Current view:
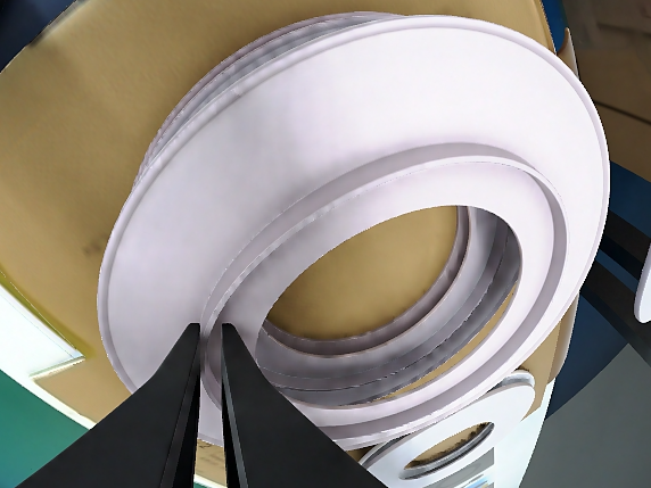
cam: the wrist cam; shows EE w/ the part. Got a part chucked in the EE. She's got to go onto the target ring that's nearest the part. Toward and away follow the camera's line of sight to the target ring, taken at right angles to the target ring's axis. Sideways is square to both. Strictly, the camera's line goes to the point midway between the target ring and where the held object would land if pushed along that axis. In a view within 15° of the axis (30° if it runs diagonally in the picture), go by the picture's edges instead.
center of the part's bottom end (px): (400, 329)
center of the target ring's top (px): (379, 286)
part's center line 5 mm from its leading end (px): (405, 340)
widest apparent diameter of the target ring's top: 336 px
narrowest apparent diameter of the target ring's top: 244 px
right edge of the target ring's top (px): (508, 186)
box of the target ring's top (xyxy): [203, 111, 510, 391]
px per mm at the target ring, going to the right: 2.5
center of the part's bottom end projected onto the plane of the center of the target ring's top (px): (374, 287)
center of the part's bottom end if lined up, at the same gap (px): (405, 327)
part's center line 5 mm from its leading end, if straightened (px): (406, 339)

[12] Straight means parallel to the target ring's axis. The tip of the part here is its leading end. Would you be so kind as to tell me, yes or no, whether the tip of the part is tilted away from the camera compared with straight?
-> No

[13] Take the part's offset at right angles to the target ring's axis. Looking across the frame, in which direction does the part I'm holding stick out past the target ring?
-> To the left.

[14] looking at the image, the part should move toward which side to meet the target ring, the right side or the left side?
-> the right side

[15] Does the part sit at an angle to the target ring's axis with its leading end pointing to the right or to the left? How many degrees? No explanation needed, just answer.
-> 5° right

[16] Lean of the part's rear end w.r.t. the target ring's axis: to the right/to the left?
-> left
